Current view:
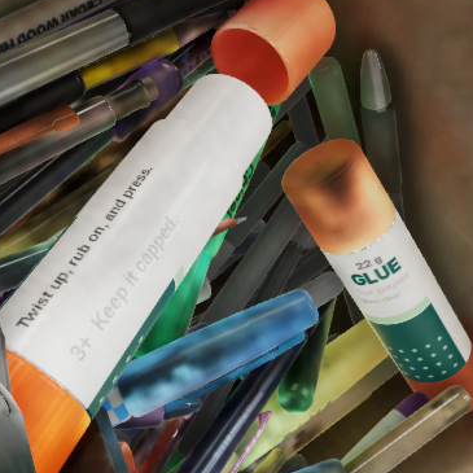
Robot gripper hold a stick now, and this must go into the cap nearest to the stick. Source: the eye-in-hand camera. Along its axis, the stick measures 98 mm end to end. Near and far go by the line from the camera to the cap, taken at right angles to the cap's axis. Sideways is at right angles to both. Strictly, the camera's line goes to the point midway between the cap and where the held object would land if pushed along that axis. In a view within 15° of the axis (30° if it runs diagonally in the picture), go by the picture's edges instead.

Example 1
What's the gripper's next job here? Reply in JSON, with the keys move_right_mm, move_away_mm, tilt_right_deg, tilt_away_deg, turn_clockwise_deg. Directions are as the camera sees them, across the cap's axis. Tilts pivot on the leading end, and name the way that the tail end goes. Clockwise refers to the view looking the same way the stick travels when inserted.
{"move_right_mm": -4.3, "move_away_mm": -0.1, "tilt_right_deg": -5, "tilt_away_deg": 5, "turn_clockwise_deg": 0}
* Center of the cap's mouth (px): [250, 66]
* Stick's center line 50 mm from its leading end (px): [122, 257]
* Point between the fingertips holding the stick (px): [3, 387]
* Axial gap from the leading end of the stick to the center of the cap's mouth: 15 mm
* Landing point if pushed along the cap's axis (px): [261, 77]
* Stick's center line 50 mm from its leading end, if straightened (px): [102, 249]
